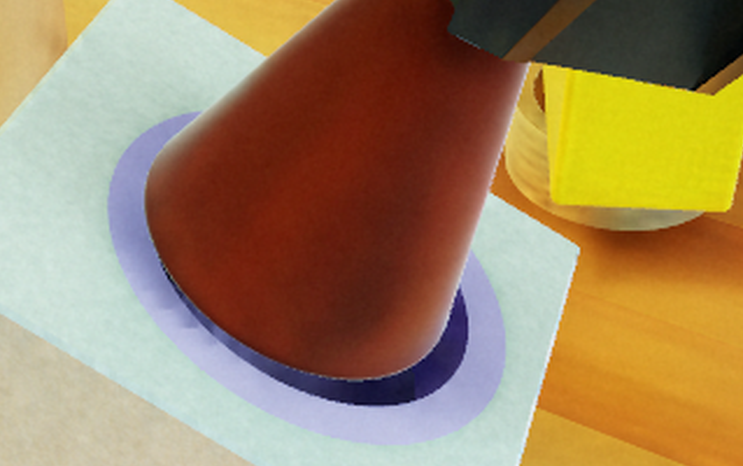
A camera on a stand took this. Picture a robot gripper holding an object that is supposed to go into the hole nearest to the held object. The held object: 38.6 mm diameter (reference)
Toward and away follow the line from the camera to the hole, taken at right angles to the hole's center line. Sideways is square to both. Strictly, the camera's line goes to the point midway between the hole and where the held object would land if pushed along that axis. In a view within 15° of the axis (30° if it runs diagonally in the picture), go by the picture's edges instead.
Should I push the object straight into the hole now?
No. Shift the object 2.7 mm to the right and 2.2 mm further from the camera. Then guide it straight in.
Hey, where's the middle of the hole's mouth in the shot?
(314, 265)
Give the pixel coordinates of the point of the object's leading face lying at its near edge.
(232, 344)
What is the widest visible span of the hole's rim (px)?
353 px
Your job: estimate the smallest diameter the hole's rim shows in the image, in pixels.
218 px
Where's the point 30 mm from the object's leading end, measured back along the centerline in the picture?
(422, 61)
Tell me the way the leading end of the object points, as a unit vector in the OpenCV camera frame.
[-0.41, 0.63, 0.66]
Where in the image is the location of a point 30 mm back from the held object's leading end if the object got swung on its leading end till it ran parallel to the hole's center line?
(421, 58)
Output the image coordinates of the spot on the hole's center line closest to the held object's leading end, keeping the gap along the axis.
(321, 253)
